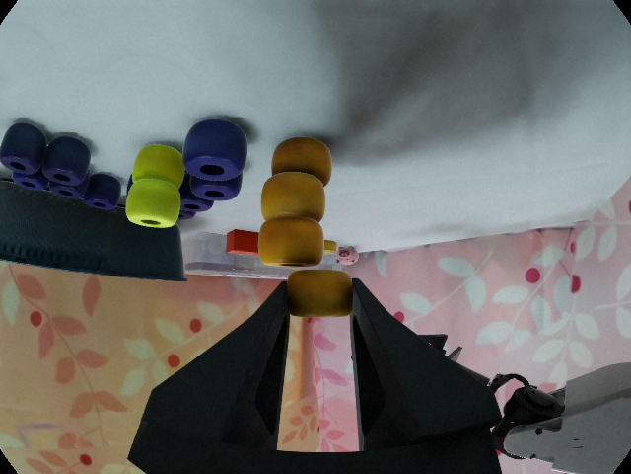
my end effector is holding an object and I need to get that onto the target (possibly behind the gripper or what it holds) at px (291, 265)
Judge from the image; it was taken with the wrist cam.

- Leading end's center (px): [320, 272]
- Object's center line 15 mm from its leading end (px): [319, 307]
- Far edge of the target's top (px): [292, 267]
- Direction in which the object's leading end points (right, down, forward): [0.01, -0.97, 0.25]
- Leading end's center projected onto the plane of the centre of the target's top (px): [320, 264]
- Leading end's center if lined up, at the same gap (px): [291, 272]

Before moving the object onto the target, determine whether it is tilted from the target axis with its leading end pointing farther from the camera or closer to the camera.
Farther

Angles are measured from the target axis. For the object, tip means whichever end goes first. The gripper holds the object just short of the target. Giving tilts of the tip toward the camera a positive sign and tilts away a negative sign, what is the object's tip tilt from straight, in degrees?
-3.6°

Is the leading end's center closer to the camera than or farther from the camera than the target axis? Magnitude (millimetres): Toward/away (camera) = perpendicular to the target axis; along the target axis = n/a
Unclear from this view: probably between 7.0 mm closer and 12.0 mm farther. A closer look or another angle would help.

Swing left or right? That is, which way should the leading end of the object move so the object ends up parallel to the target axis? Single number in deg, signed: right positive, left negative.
-0.8
